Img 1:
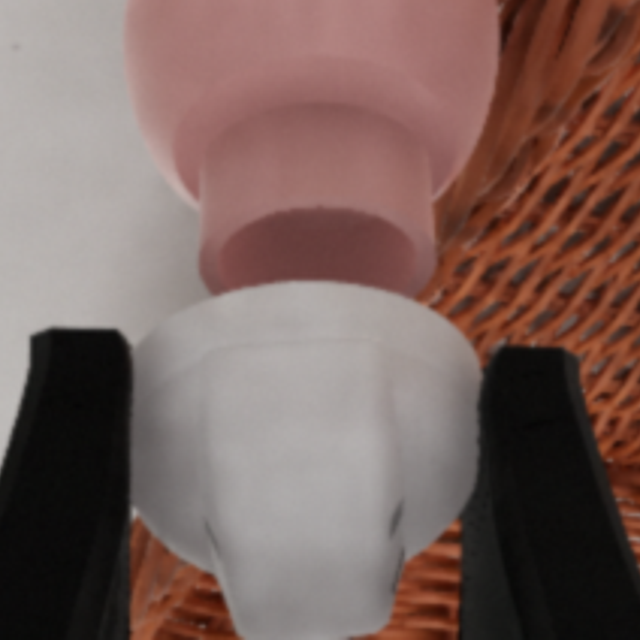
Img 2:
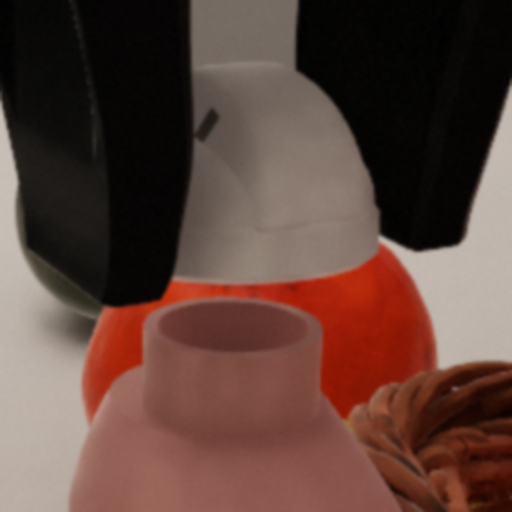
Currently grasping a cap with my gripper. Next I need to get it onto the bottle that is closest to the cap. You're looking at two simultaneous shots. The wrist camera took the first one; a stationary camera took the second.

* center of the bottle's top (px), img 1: [317, 264]
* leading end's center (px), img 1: [300, 386]
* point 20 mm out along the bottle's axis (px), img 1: [322, 496]
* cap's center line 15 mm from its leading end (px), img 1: [307, 559]
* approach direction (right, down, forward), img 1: [-0.05, -0.77, 0.64]
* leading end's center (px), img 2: [240, 255]
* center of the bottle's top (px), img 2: [232, 325]
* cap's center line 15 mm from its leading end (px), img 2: [239, 109]
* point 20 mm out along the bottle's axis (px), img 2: [238, 141]
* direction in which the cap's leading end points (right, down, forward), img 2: [0.02, 0.96, 0.26]
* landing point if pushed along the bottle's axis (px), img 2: [237, 337]
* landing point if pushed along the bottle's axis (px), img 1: [299, 288]
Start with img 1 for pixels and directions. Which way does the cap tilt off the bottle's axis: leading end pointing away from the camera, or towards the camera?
away
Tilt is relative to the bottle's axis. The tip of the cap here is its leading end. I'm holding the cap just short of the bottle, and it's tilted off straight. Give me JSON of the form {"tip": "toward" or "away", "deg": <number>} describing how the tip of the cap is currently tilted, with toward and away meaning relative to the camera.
{"tip": "away", "deg": 5.5}
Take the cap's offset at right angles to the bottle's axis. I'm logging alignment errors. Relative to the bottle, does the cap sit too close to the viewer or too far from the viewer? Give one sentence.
It sits too far from the viewer.
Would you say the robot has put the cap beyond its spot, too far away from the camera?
Yes
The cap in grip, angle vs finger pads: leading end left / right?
left
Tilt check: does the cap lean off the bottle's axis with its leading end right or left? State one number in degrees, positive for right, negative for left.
-1.3
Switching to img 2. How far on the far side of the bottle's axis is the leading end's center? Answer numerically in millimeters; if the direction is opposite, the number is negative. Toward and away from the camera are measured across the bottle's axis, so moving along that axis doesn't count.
-4
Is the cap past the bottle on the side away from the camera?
No
